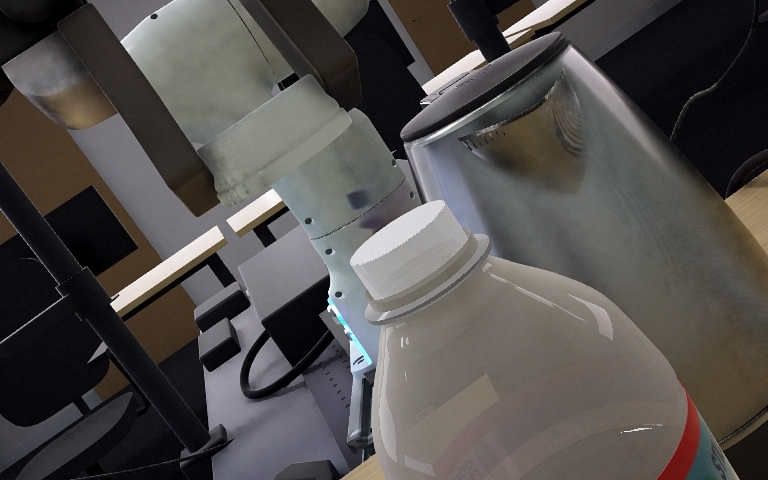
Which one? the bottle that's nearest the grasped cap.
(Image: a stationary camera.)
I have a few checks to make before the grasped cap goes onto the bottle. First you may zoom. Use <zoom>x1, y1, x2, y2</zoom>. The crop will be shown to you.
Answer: <zoom>110, 20, 490, 400</zoom>
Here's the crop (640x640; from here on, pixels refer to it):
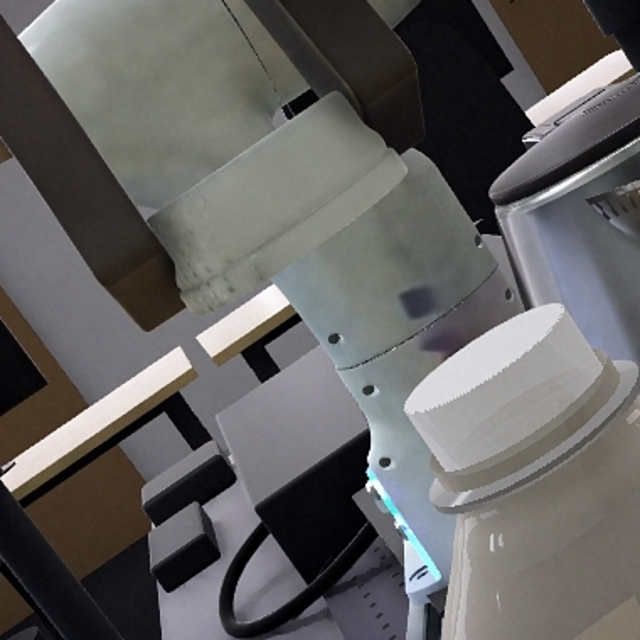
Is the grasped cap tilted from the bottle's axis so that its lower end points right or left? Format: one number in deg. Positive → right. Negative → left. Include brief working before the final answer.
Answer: Lower end at (302, 243)
10 mm back along its center line: (248, 166)
If it were straight, that would be at (249, 166)
The difference has a component of 1.3 px left
At about 9.3 px/mm, that's 1.3 / 9.3 = 0.1 mm
Its tail end leans asin(0.1 / 10) = 1° that way, so its lower end points right
Answer: 1
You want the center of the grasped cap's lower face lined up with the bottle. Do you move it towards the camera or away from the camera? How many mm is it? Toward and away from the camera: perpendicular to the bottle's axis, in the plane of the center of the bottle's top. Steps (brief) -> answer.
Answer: Lower end at (302, 243), bottle at (482, 356)
Gap along the axis ≈ 22.8 mm
Pushed straight on, it lands at (417, 412)
Its miss has a component of 10.6 px towards the camera
Scale that way ≈ 1.82 px/mm
Offset = 10.6 / 1.82 = 5.8 mm
Answer: 5.8 mm away
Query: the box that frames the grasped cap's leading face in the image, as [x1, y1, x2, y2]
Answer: [195, 170, 408, 318]
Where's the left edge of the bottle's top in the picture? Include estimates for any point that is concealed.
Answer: (402, 409)
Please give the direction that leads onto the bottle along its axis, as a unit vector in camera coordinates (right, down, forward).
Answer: [0.54, 0.81, 0.20]
